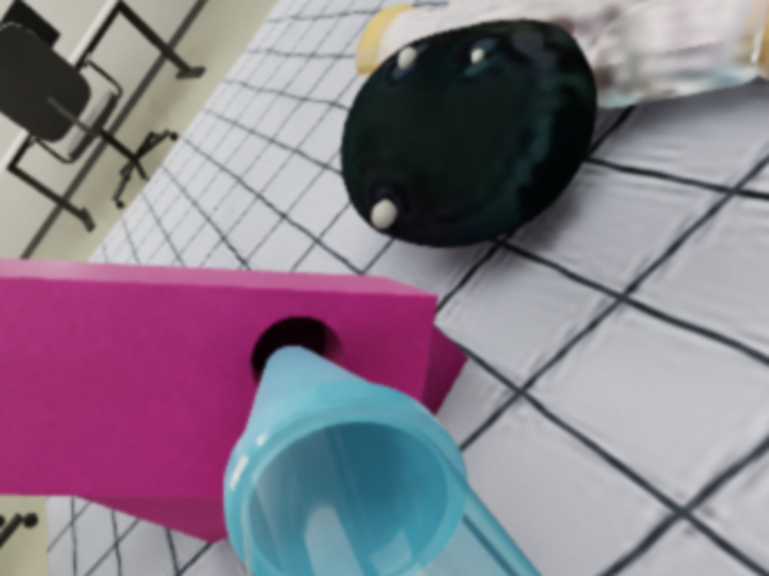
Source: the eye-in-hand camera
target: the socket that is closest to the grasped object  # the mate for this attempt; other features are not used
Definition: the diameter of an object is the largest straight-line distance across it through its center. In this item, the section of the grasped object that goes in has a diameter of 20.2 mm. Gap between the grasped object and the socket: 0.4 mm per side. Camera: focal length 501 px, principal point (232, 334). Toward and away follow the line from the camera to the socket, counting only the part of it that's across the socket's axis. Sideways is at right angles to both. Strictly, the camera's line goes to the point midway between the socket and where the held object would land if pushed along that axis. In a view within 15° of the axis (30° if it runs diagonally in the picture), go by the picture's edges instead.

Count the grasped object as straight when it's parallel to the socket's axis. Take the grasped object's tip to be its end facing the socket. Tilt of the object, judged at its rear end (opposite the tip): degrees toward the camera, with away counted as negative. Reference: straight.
-5.9°
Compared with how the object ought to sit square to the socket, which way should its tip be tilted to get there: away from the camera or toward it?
Away from the camera
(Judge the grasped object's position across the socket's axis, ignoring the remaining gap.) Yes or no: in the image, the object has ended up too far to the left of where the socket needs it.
Yes
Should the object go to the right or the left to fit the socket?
It should go to the right.
